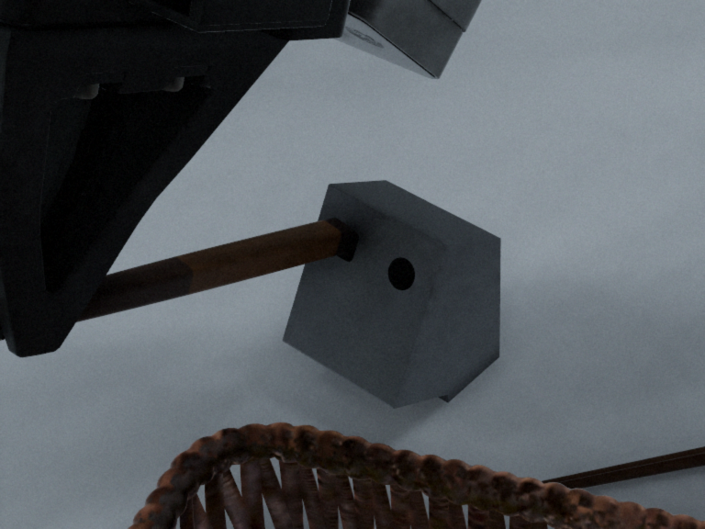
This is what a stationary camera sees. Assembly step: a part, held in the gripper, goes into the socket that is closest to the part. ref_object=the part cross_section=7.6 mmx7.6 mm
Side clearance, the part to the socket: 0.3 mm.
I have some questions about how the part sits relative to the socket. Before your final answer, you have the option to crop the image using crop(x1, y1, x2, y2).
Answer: crop(260, 170, 380, 290)
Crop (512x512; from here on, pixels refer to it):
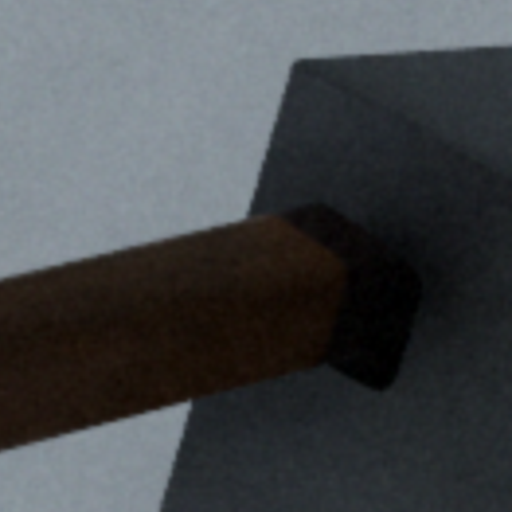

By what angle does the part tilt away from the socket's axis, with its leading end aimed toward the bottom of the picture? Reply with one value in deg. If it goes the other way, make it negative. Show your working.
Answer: Leading end at (348, 275)
20 mm back along its center line: (121, 334)
If it were straight, that would be at (132, 299)
The difference has a component of 33.3 px toward the bottom of the picture
At about 17.56 px/mm, that's 33.3 / 17.56 = 1.9 mm
Its tail end leans asin(1.9 / 20) = 5° that way, so its leading end points toward the top of the picture
Final answer: -5

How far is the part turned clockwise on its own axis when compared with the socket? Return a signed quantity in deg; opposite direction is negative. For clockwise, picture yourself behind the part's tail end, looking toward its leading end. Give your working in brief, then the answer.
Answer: Across its leading end, its midline runs from (332, 330) to (365, 220)
Matched to the socket, that would run from (335, 332) to (361, 218)
So it's rolled about 5° clockwise
Final answer: 5

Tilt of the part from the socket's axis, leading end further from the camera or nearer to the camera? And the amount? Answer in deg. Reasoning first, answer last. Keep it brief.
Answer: If it were straight, the part would be seen about 38° from end-on
It's seen about 42° from end-on
Its tail end leans 42 - 38 = 4° further from the camera, so its leading end points nearer to the camera
Final answer: nearer, 4°

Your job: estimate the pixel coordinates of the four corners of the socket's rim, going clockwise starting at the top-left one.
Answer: (326, 219), (428, 274), (389, 400), (288, 344)

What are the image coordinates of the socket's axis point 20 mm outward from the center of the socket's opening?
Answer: (143, 334)

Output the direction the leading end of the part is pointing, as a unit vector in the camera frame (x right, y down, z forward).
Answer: [0.64, -0.18, 0.74]

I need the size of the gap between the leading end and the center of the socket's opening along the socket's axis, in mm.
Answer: 1.8 mm

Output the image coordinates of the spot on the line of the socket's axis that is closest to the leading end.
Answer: (339, 311)

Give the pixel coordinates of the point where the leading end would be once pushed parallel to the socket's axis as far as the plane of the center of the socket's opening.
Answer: (367, 273)

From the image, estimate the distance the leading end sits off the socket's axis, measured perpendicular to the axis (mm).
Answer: 2.3 mm
